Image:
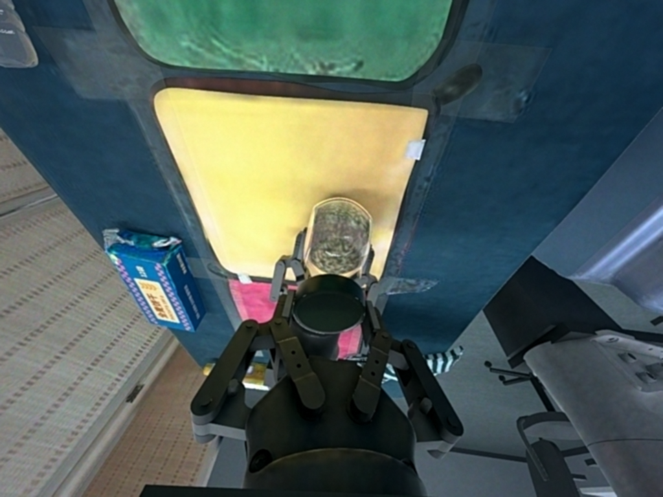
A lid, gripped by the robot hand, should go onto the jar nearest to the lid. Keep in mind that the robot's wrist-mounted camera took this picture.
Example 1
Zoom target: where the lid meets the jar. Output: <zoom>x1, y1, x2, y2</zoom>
<zoom>290, 230, 400, 340</zoom>
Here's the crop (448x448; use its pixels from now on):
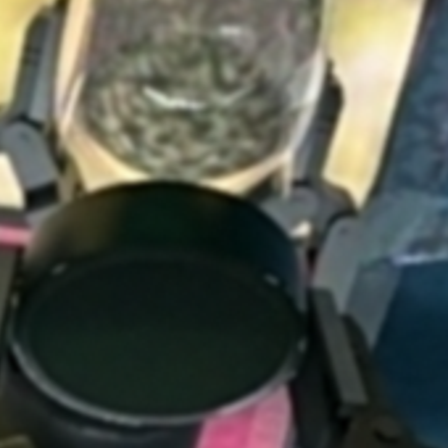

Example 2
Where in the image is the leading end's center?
(160, 278)

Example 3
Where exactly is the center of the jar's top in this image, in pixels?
(177, 141)

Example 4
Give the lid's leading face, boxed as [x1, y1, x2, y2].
[20, 177, 301, 360]

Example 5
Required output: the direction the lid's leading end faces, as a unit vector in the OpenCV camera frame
[0.01, -0.60, 0.80]

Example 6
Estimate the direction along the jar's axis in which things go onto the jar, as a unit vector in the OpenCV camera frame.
[0.11, -0.63, 0.77]

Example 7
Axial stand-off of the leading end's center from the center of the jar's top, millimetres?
39.5 mm

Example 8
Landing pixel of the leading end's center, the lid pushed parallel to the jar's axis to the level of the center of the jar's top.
(177, 157)

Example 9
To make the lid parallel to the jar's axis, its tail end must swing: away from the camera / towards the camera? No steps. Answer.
away

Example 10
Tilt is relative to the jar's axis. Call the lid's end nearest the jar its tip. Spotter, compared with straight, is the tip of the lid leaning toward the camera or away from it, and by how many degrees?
Away from the camera, 2.7°

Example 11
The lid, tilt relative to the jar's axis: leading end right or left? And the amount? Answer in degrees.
left, 5.2°

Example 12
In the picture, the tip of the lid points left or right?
left

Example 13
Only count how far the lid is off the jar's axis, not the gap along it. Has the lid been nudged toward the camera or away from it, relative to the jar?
Away from it

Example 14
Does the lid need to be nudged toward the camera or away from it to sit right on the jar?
Toward it
